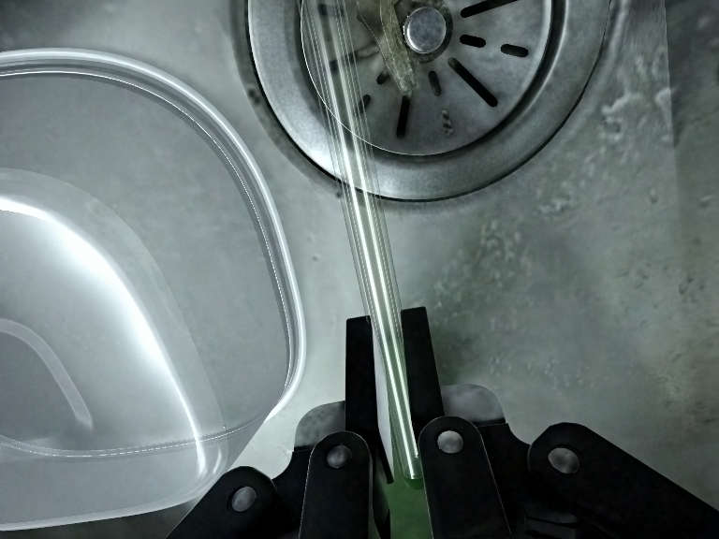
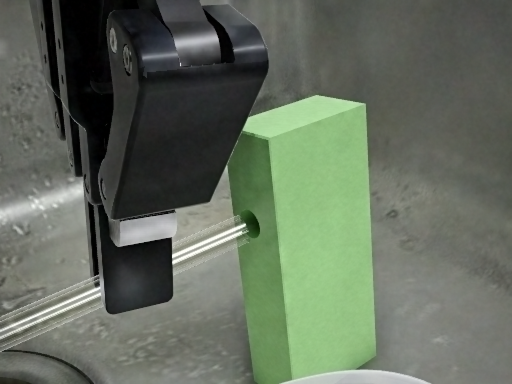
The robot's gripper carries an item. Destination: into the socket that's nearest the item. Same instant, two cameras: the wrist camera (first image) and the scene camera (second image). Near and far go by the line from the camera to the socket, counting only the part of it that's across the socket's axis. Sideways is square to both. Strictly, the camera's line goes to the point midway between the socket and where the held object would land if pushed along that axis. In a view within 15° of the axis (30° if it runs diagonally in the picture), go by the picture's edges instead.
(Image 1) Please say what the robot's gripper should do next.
Tilt the item's back end 17° to the left and 3° nearer to the camera, pivoting on its leading end. Shift the item 1 mm nearer to the camera. Then guide it straight in.
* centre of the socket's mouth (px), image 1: [419, 473]
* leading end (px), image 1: [415, 467]
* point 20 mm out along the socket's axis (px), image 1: [392, 432]
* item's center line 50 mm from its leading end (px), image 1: [385, 321]
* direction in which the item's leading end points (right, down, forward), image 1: [0.20, 0.92, 0.34]
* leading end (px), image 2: [244, 228]
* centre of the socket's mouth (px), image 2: [249, 223]
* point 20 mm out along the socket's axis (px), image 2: [202, 245]
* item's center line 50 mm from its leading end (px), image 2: [103, 289]
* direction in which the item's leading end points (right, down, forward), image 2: [0.88, -0.37, 0.29]
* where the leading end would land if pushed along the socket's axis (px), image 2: [250, 225]
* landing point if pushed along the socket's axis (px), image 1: [418, 472]
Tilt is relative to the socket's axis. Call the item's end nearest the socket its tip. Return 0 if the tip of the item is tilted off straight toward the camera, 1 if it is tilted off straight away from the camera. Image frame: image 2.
0
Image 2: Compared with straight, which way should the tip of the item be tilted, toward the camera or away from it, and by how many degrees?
Away from the camera, 17°
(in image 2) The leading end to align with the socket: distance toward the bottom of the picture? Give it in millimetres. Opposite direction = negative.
-1
